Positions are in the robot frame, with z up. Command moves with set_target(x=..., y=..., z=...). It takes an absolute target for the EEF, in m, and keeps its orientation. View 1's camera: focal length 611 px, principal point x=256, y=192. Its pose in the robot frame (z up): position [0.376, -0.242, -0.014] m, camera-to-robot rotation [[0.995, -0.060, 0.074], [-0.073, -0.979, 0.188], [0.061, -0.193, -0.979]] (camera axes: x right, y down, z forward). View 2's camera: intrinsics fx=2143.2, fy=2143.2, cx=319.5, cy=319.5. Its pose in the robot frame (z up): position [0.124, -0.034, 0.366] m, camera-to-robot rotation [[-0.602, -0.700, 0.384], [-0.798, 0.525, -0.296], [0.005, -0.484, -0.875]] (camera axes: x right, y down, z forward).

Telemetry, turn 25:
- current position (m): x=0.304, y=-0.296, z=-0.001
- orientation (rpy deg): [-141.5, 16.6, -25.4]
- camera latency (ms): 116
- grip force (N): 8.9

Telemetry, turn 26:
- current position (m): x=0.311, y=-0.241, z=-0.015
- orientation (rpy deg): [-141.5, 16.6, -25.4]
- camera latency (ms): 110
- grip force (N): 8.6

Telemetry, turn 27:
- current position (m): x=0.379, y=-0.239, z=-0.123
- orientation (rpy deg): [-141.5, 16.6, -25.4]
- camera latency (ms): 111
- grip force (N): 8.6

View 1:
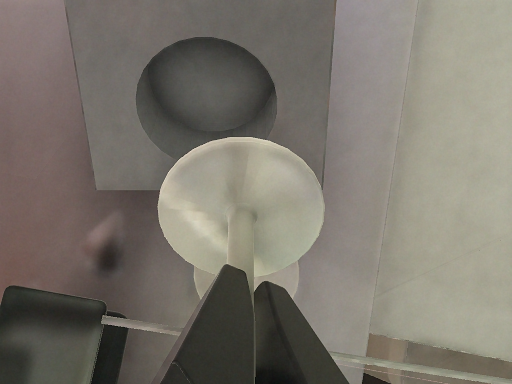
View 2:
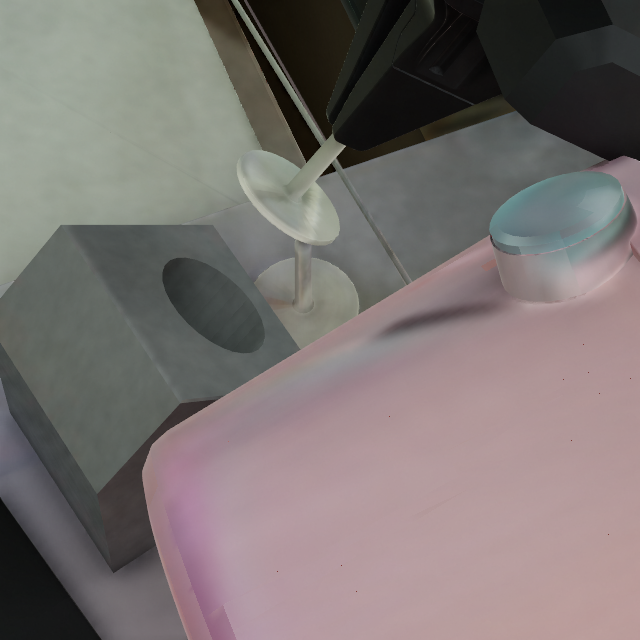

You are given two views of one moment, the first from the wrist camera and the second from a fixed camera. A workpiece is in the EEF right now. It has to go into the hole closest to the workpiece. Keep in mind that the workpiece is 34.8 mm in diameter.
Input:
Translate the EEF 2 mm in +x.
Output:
set_target(x=0.381, y=-0.239, z=-0.123)
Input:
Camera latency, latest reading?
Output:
111 ms
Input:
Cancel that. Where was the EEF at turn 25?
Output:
x=0.304, y=-0.296, z=-0.001
